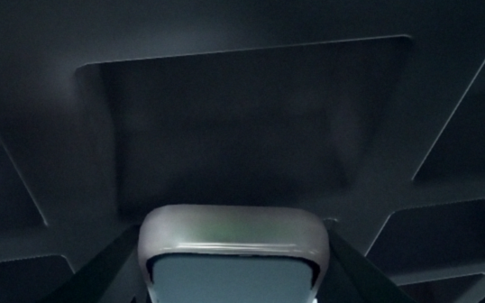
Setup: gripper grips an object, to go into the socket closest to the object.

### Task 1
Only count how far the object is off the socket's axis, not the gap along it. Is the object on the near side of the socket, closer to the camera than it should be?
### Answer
No
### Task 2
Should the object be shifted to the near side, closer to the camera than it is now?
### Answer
Yes
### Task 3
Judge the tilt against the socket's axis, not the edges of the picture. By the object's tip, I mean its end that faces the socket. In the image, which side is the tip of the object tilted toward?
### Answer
Right
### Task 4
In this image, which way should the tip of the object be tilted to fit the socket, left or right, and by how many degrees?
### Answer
Left, 10 degrees
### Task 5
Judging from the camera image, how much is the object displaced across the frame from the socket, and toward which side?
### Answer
5.8 mm toward the left
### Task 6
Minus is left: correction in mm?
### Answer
5.8 mm
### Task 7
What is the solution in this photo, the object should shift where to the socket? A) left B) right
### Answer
B
